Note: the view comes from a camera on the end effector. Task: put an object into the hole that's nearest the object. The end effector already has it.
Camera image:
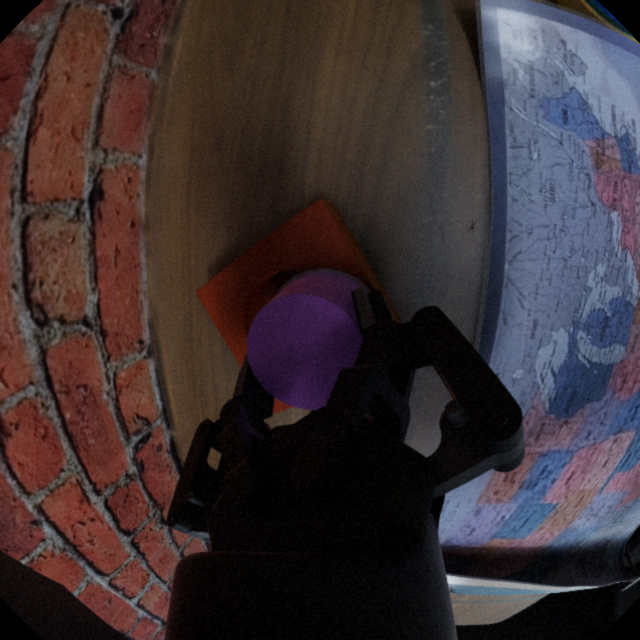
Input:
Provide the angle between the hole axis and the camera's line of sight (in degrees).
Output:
29°
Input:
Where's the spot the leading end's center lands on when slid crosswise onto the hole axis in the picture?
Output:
(289, 329)
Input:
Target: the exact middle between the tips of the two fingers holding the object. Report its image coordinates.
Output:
(310, 334)
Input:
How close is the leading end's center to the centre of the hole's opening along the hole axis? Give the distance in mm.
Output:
5.3 mm
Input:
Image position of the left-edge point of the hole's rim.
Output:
(243, 321)
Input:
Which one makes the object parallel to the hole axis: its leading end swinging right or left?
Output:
Right
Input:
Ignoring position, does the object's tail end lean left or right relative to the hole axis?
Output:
Right
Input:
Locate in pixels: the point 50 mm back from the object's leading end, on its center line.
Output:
(304, 354)
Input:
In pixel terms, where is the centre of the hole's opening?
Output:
(292, 326)
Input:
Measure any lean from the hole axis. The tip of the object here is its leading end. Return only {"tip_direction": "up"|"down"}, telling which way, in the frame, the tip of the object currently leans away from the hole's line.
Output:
{"tip_direction": "down"}
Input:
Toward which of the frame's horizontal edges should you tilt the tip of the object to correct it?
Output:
Toward the top edge
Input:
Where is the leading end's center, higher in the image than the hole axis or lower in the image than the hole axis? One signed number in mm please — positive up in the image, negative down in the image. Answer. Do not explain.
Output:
3.8
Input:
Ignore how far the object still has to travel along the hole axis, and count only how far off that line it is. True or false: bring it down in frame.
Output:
True
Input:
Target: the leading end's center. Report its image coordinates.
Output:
(324, 327)
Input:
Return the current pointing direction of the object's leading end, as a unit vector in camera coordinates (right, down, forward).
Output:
[0.21, -0.24, 0.95]
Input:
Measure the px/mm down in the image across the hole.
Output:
1.4
